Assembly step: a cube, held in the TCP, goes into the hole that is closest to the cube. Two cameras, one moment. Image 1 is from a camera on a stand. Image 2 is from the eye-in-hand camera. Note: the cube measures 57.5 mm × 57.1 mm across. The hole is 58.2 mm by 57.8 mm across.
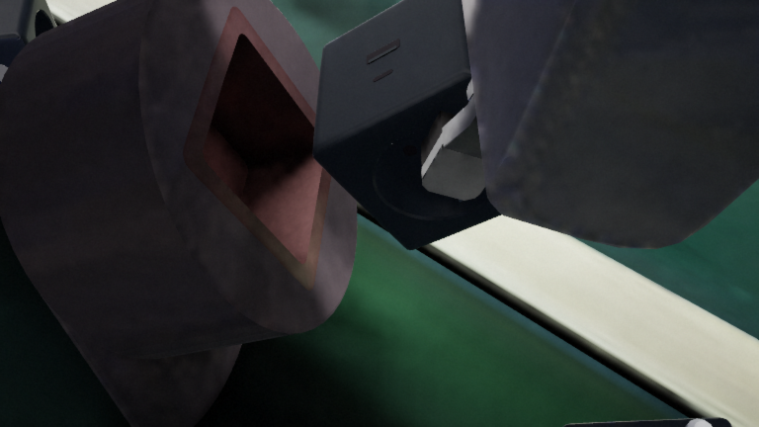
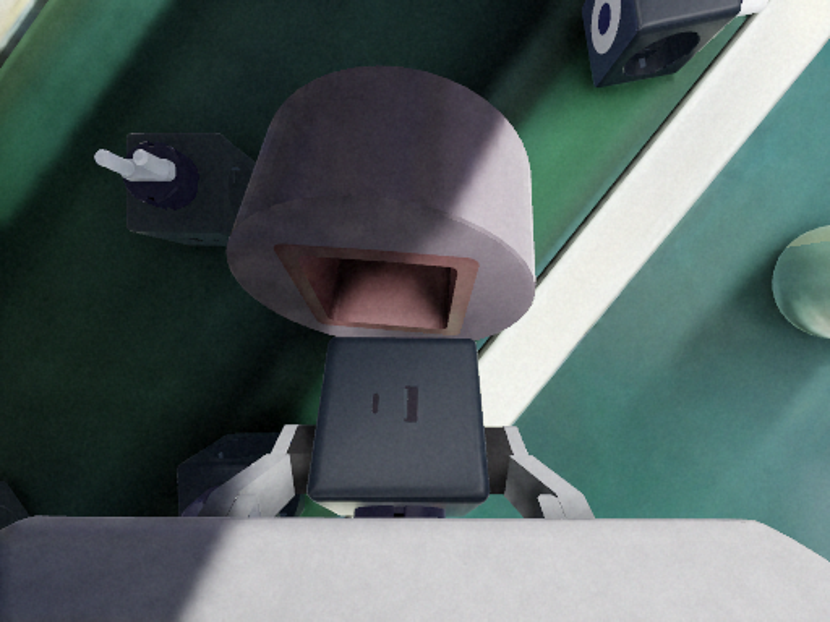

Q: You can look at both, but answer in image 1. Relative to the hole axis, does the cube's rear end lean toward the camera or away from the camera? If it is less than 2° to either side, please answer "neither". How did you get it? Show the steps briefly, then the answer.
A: If it were straight, the cube would be seen about 67° from end-on
It's seen about 66° from end-on
Its rear end leans 67 - 66 = 1° toward the camera, so its leading end points away from the camera
Final answer: neither

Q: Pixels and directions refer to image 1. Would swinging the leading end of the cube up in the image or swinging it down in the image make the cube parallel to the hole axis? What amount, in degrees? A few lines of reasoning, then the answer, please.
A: Leading end at (361, 150)
30 mm back along its center line: (436, 114)
If it were straight, that would be at (441, 128)
The difference has a component of 14.5 px up in the image
At about 3.03 px/mm, that's 14.5 / 3.03 = 4.8 mm
Its rear end leans asin(4.8 / 30) = 9° that way, so its leading end points down in the image
Final answer: up, 9°

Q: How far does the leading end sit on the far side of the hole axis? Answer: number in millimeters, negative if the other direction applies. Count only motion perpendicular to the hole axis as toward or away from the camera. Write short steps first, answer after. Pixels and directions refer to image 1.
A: Image 1: leading end at (361, 150), hole at (273, 149)
Image 2: leading end at (403, 364), hole at (382, 298)
Let g be the gap along the axis, d the offset away from image 1's camera, and s the offset downward in image 1
s ≈ 9.1 mm
In image 1 it looks 29.1 mm out along the axis: 0.87 g + 0.49 d - 0.01 s = 29.1
In image 2 it looks 13.3 mm across the axis (right is positive): 0.84 d - 0.54 s = 13.3
Solving: g = 21.3 mm, d = 21.7 mm
Final answer: 21.7

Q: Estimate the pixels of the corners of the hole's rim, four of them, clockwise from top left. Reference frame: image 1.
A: (240, 28), (326, 143), (305, 268), (199, 156)

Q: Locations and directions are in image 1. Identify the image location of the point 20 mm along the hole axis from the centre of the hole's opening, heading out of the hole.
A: (325, 133)

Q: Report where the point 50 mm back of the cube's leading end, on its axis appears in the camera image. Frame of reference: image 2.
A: (400, 486)

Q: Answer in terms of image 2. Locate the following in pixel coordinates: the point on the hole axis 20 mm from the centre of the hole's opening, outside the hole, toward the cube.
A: (376, 343)

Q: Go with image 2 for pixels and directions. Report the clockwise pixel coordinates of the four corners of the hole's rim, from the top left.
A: (294, 254), (458, 267), (446, 329), (329, 319)

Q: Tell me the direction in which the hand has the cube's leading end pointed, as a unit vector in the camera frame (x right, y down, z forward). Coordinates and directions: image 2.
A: [0.01, -0.84, 0.54]

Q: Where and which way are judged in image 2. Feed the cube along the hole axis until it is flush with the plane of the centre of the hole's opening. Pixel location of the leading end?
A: (408, 320)

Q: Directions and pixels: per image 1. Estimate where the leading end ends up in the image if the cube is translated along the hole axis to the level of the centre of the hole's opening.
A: (309, 165)

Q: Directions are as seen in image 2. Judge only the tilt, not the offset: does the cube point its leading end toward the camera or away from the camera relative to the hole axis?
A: away

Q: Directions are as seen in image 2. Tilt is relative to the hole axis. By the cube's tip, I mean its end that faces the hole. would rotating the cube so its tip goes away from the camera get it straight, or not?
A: no
